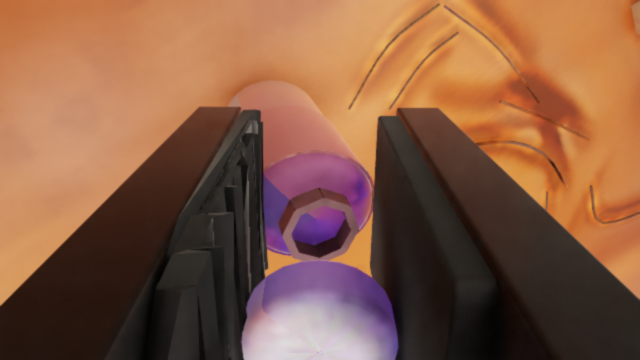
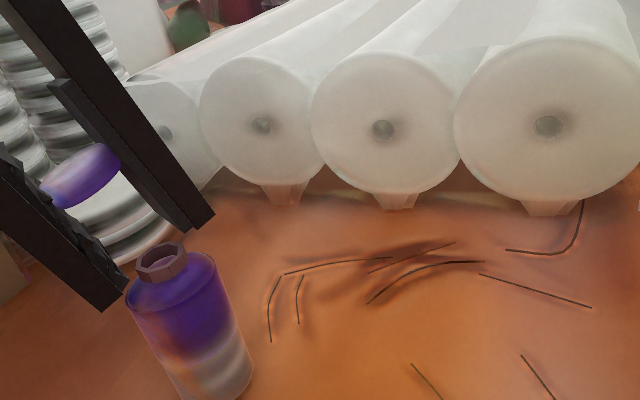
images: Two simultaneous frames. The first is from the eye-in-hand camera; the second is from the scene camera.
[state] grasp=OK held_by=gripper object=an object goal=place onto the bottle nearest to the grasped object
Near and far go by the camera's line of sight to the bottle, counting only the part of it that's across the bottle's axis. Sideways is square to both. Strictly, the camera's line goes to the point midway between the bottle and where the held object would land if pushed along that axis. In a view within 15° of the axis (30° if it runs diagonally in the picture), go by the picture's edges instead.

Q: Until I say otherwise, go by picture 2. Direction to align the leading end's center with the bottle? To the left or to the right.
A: right
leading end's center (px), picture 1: [319, 311]
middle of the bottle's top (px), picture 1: [321, 232]
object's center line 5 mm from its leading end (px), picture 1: [319, 338]
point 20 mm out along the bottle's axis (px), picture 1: [357, 312]
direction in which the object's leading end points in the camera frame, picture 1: [-0.01, -0.39, 0.92]
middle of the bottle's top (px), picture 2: [159, 256]
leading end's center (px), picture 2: [91, 186]
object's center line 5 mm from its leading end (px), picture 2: [76, 170]
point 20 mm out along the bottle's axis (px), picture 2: [129, 193]
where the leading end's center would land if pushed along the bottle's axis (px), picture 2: [130, 261]
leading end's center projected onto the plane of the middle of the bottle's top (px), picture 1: [284, 212]
